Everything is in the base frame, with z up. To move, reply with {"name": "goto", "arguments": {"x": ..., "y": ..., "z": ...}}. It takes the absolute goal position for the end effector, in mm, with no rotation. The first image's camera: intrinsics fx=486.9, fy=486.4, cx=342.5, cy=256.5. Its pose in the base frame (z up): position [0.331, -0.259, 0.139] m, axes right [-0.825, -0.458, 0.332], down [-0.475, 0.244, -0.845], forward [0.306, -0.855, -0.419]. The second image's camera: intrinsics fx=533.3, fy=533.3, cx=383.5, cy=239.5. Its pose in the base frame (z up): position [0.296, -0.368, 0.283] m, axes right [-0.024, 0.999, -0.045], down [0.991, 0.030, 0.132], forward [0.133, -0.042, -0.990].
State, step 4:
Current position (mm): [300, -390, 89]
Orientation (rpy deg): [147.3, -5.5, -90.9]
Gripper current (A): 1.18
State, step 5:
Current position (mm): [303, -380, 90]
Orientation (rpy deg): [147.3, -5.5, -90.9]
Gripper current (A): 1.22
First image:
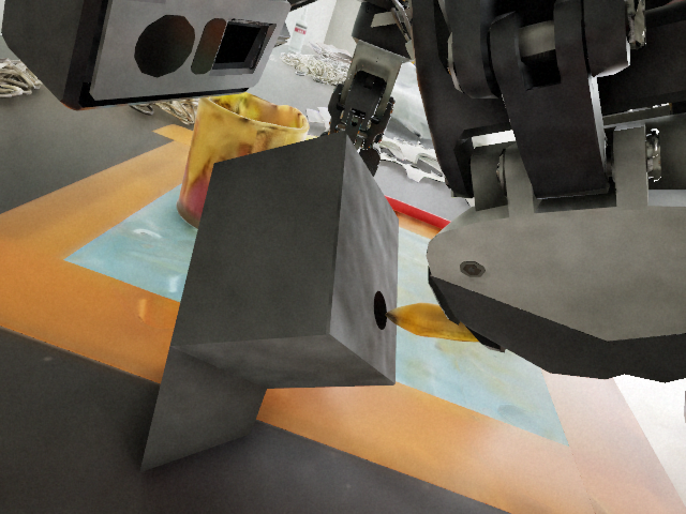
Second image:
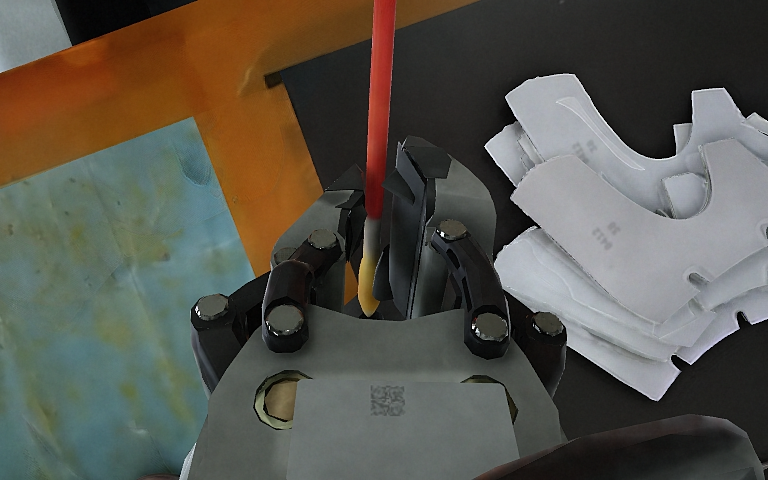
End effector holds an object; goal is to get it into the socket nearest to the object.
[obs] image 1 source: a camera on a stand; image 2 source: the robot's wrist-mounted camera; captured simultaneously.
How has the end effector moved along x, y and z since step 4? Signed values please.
[3, 10, 1]
